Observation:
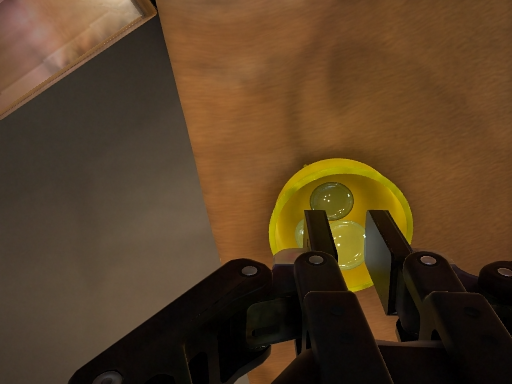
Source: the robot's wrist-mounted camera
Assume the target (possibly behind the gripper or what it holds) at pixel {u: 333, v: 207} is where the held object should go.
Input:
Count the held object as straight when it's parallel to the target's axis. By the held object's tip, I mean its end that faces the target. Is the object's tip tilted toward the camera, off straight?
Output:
No.

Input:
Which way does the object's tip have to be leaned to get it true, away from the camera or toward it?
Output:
Toward

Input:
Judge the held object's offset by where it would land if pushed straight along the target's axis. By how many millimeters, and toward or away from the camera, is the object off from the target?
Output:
2.0 mm toward the camera.
